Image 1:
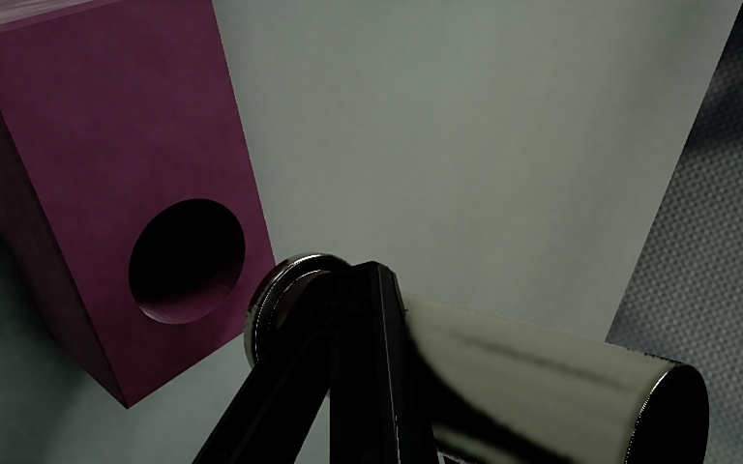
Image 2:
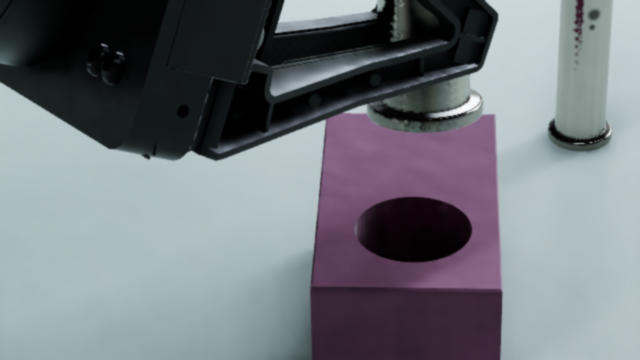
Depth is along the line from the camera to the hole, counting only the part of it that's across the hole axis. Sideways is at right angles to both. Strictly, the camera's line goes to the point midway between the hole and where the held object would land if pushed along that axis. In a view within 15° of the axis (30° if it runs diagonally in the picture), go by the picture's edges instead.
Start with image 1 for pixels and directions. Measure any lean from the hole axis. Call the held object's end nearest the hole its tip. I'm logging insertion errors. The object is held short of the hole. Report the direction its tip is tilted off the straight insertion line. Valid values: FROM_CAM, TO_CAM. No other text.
FROM_CAM
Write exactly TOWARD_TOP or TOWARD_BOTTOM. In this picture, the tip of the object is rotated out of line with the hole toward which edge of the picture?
TOWARD_BOTTOM
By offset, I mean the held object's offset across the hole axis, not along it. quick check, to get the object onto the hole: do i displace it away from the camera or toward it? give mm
toward the camera, 3.4 mm
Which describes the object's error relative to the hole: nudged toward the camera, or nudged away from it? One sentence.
It's nudged away from the camera.
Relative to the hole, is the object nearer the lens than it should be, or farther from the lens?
Farther
